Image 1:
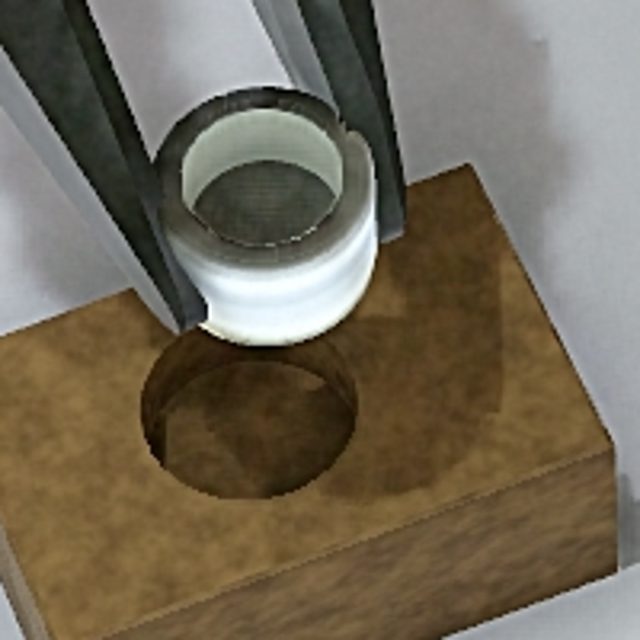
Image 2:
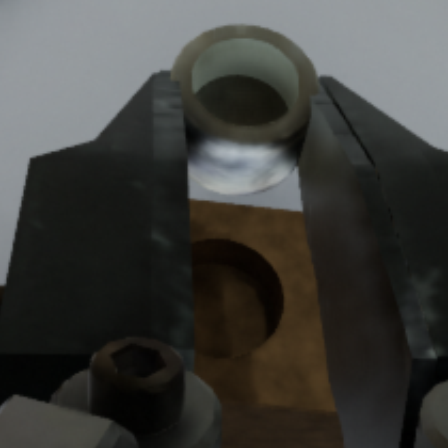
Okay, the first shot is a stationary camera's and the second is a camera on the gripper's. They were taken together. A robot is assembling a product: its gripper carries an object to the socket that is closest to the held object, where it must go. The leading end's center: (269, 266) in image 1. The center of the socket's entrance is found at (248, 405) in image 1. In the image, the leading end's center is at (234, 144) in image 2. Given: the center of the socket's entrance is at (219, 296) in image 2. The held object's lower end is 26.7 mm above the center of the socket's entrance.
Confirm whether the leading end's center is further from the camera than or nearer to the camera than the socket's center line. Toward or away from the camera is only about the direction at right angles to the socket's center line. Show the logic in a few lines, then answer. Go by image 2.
Image 2: leading end at (234, 144), socket at (219, 296)
Image 1: leading end at (269, 266), socket at (248, 405)
Let g be the gap along the axis, d the offset away from image 2's camera, and s the offset to the right in image 2
s ≈ -1.9 mm
In image 2 it looks 16.1 mm out along the axis: 0.43 g + 0.9 d + 0.01 s = 16.1
In image 1 it looks 9.3 mm out along the axis: 0.5 g - 0.85 d - 0.13 s = 9.3
Solving: g = 26.8 mm, d = 5.1 mm
Final answer: further

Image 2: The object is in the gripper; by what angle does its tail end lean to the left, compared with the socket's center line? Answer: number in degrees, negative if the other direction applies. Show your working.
Leading end at (234, 144)
10 mm back along its center line: (243, 90)
If it were straight, that would be at (244, 91)
The difference has a component of 1.3 px to the left
At about 9.98 px/mm, that's 1.3 / 9.98 = 0.1 mm
Its tail end leans asin(0.1 / 10) = 1° that way, so its leading end points to the right
Final answer: 1
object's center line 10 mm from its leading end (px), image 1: (262, 189)
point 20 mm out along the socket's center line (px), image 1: (230, 263)
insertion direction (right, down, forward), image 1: [0.16, 0.51, 0.84]
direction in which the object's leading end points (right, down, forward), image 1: [0.15, 0.51, 0.85]
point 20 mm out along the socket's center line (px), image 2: (236, 219)
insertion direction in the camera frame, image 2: [-0.07, 0.53, 0.85]
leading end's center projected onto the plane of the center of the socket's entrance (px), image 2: (212, 256)
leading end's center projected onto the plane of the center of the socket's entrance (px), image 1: (292, 457)

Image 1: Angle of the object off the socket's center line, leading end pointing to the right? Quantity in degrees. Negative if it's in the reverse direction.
-1
